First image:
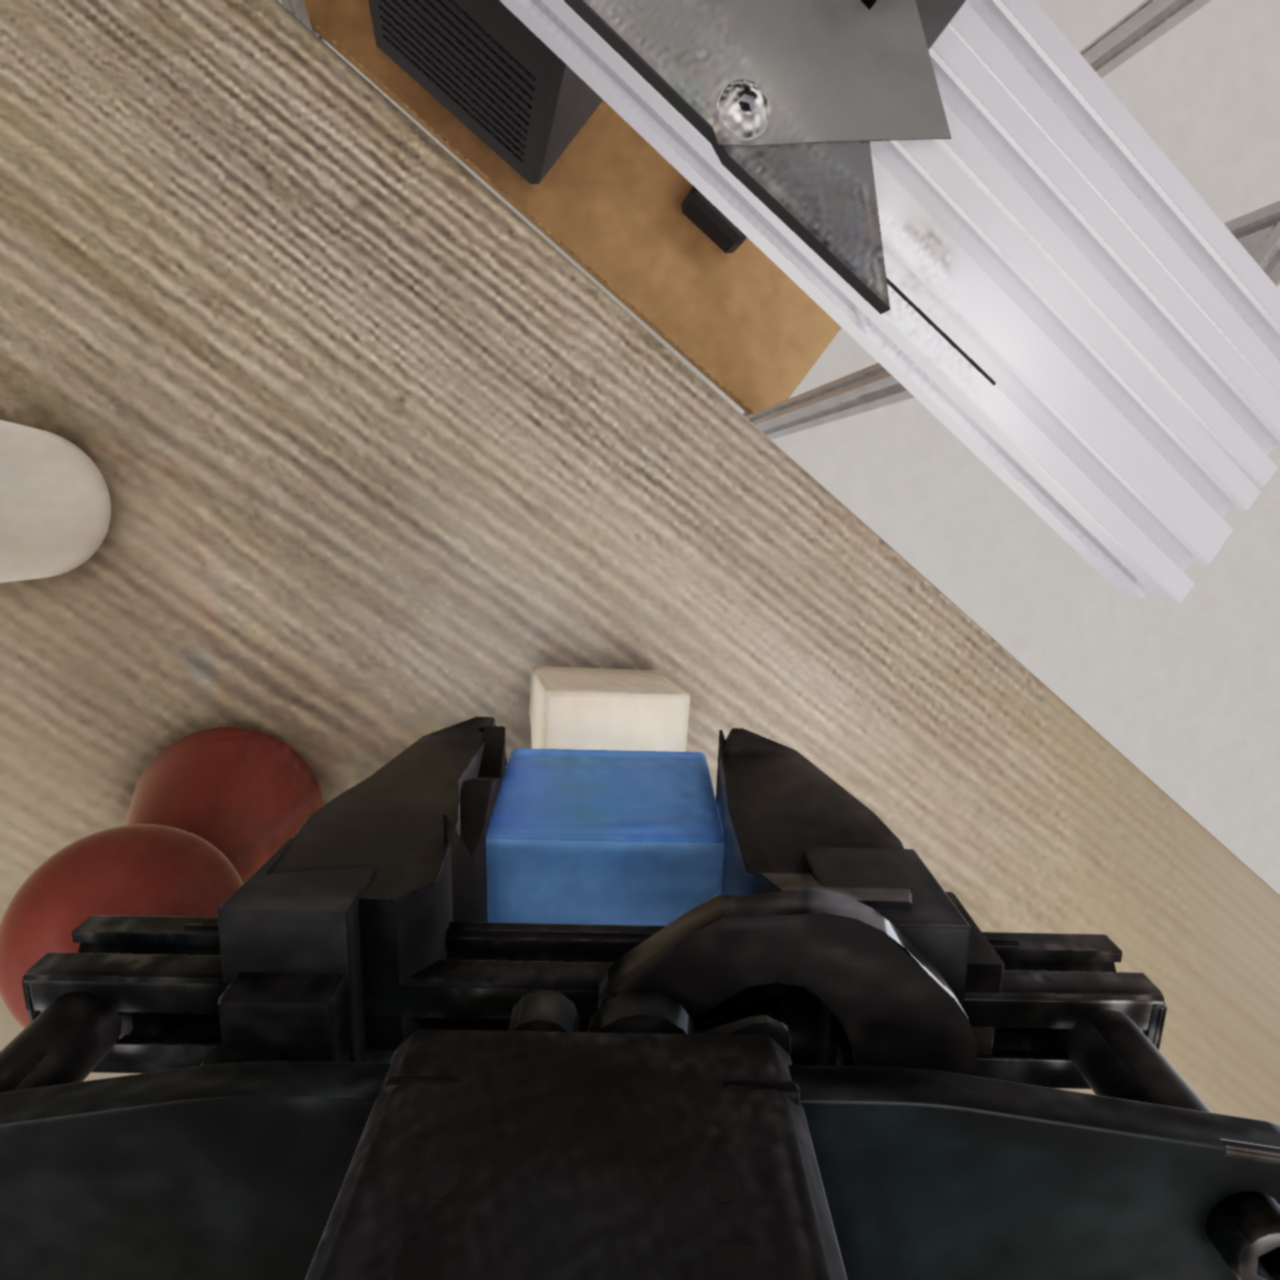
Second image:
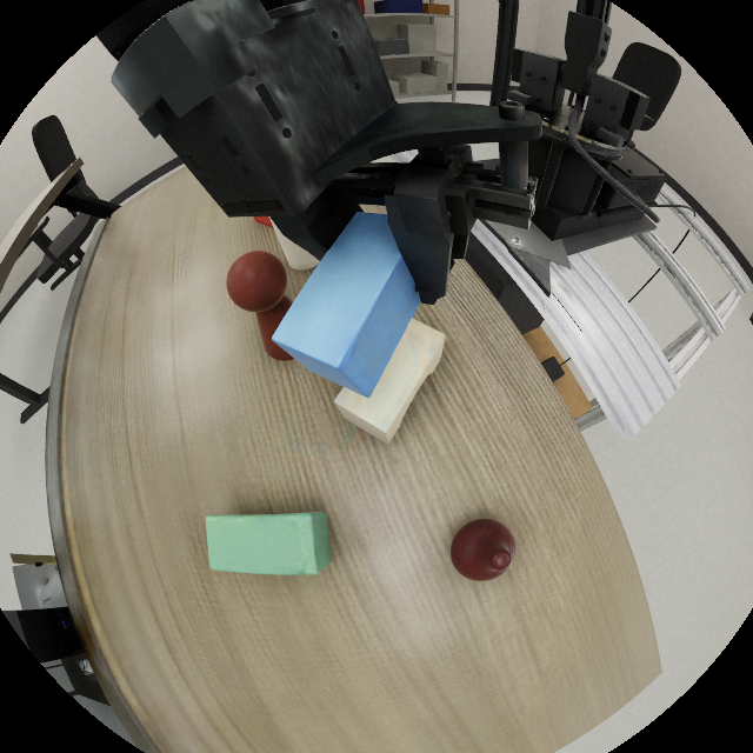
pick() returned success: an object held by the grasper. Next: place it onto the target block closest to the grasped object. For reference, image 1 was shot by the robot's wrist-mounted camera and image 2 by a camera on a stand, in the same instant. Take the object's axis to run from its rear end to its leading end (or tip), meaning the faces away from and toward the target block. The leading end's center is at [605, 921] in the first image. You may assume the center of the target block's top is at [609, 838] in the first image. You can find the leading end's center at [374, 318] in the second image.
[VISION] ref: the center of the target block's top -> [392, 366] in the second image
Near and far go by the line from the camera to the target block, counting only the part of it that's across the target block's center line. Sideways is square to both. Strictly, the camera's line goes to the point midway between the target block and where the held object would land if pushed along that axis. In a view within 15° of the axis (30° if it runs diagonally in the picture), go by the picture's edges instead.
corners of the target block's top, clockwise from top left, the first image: [543, 688], [692, 693], [670, 976], [526, 983]
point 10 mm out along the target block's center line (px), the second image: [391, 356]
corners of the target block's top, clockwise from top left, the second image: [397, 309], [447, 334], [386, 433], [332, 401]
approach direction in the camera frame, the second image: [0.07, 0.39, 0.92]
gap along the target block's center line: 35.9 mm
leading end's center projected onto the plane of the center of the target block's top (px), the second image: [380, 359]
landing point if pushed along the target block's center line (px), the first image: [575, 838]
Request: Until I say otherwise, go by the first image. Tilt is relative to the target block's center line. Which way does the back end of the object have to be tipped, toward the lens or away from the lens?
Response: Toward the lens
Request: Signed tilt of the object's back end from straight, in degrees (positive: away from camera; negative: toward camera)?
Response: +2.9°
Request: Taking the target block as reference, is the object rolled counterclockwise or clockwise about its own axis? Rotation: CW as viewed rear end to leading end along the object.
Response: counterclockwise
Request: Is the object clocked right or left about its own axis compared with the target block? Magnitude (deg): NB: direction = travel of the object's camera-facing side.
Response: 3.3 deg left
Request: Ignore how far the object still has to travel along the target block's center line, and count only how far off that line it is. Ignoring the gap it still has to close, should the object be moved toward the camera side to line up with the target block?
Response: No
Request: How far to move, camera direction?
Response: 3.0 mm away from the camera.
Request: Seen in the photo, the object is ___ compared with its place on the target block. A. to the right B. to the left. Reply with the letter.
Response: B
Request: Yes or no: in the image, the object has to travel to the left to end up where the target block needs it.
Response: No
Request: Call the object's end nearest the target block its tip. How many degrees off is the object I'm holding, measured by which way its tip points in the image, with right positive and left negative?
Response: 13.4°
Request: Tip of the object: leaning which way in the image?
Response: Right
